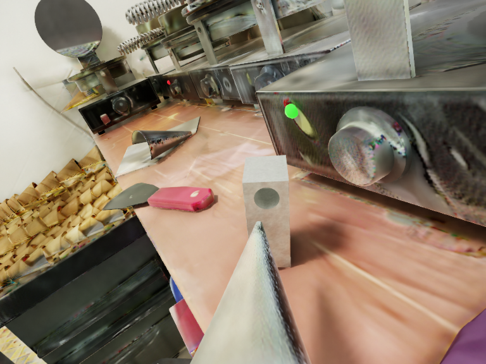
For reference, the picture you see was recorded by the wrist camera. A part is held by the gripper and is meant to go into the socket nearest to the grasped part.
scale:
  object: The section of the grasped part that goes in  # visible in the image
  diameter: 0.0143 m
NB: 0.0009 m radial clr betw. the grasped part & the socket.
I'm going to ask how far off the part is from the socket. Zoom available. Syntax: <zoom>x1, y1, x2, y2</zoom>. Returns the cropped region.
<zoom>190, 160, 330, 300</zoom>
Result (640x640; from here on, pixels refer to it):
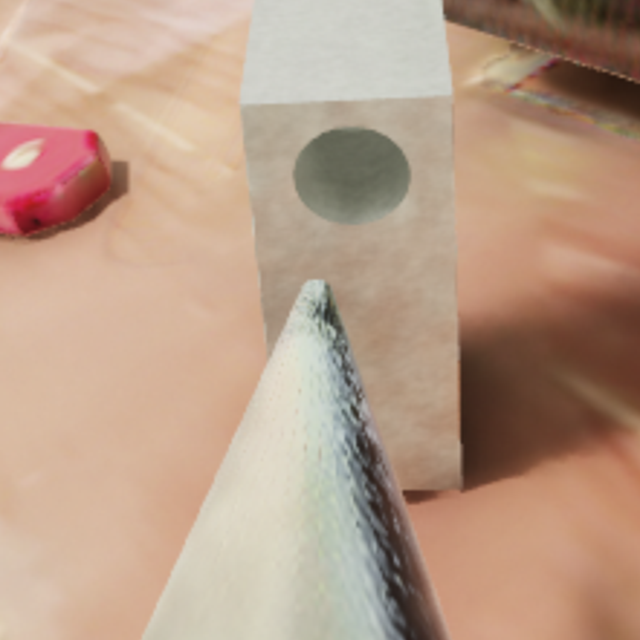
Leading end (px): [317, 283]
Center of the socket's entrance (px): [351, 176]
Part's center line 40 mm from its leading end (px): [306, 509]
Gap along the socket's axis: 19.0 mm
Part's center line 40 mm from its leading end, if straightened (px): [308, 515]
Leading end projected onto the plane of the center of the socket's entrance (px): [320, 201]
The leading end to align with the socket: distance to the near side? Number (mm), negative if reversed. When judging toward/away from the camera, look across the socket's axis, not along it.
4.3
